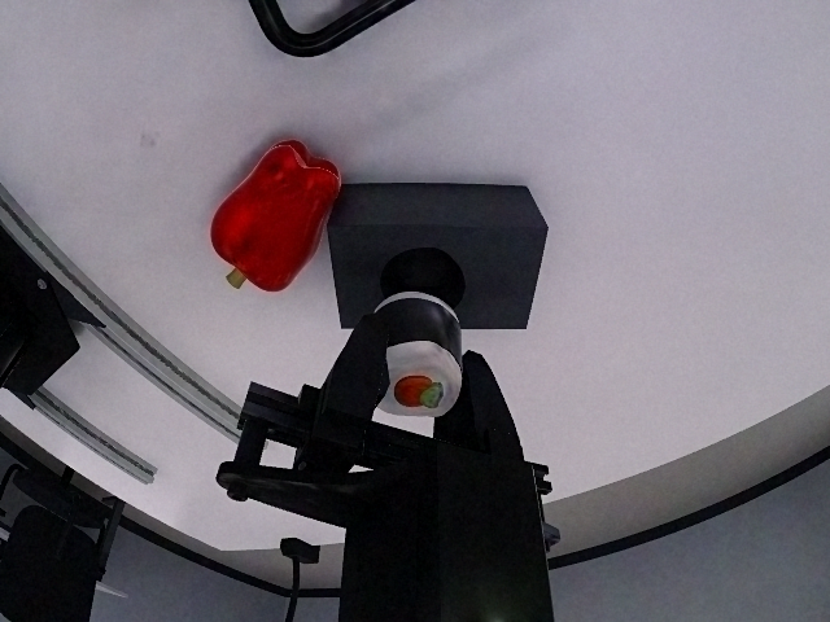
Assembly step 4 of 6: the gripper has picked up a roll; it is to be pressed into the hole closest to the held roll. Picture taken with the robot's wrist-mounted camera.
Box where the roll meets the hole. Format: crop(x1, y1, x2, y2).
crop(300, 190, 580, 470)
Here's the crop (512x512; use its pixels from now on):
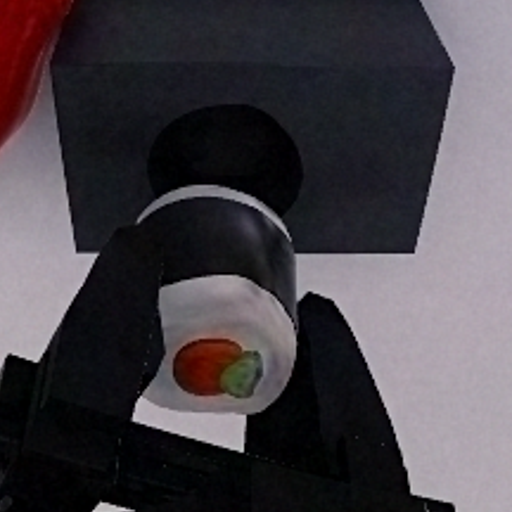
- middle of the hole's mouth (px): (227, 172)
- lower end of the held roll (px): (212, 245)
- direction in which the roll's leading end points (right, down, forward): [0.01, -0.65, 0.76]
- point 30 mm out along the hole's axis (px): (230, 261)
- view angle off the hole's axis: 37°
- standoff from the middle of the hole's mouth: 27 mm
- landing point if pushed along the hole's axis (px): (212, 167)
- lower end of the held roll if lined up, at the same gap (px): (229, 250)
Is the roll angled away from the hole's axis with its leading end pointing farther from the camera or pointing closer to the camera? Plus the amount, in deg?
0°
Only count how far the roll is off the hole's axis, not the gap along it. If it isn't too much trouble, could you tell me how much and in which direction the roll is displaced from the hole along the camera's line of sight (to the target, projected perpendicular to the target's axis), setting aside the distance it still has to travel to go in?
2 mm toward the camera
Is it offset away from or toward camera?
Toward
